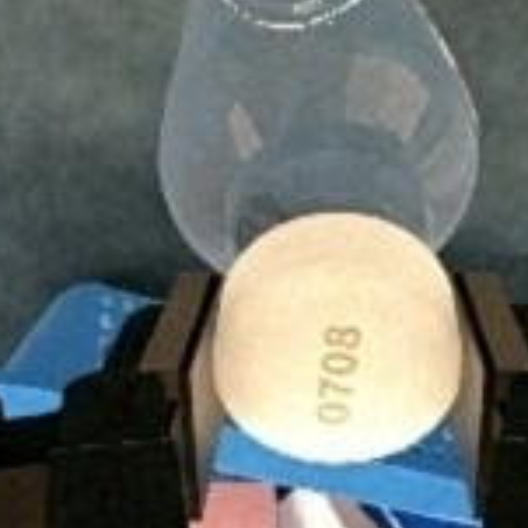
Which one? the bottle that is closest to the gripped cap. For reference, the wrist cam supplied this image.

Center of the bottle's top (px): (335, 269)
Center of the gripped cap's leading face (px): (337, 309)
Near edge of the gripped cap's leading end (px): (323, 209)
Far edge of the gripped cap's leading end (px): (348, 397)
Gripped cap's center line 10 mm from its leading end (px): (337, 348)
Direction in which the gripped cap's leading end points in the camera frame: [-0.01, -0.53, 0.85]
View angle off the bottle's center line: 36°
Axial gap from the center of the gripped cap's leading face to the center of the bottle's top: 4.2 mm
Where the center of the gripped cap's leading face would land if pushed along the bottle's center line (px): (335, 293)
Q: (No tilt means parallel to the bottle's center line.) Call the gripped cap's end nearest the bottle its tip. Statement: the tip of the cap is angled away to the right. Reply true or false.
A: true
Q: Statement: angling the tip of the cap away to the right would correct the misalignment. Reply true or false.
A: false
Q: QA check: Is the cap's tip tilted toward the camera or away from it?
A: The tip is tilted 3° away from the camera.
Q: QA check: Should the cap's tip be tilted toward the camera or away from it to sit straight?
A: The tip should be tilted 3° toward the camera.
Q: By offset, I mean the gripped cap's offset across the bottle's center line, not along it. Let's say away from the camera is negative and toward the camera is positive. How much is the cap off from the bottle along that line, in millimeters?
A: -4.6 mm
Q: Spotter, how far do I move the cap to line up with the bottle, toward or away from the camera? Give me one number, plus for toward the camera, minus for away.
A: +4.6 mm
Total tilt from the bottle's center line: 5°
